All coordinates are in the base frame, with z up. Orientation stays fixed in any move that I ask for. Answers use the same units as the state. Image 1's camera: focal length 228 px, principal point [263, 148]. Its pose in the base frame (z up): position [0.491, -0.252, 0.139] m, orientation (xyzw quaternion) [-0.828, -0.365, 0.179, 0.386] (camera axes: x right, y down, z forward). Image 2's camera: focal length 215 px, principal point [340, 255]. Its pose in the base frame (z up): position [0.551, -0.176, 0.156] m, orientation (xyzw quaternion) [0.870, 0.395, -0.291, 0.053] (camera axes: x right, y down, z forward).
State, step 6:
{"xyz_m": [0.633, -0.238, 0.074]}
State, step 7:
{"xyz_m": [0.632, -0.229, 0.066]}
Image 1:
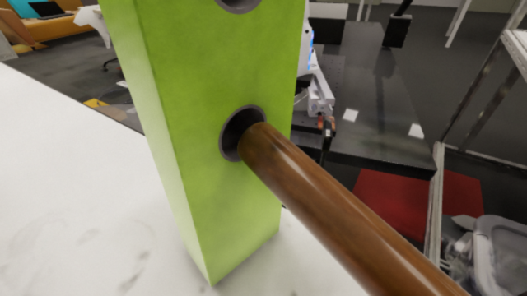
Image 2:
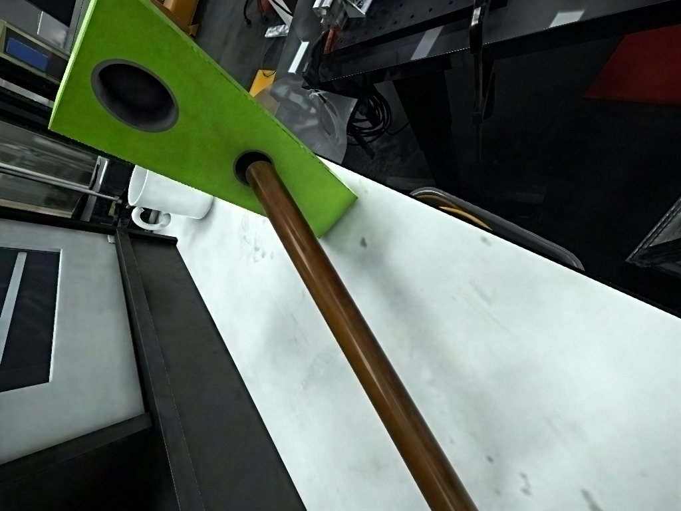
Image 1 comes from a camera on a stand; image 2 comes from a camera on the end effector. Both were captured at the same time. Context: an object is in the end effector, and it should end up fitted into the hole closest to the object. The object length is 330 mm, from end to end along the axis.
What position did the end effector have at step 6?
[0.633, -0.238, 0.074]
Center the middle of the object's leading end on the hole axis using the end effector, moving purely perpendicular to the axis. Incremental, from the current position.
[0.000, -0.001, 0.001]
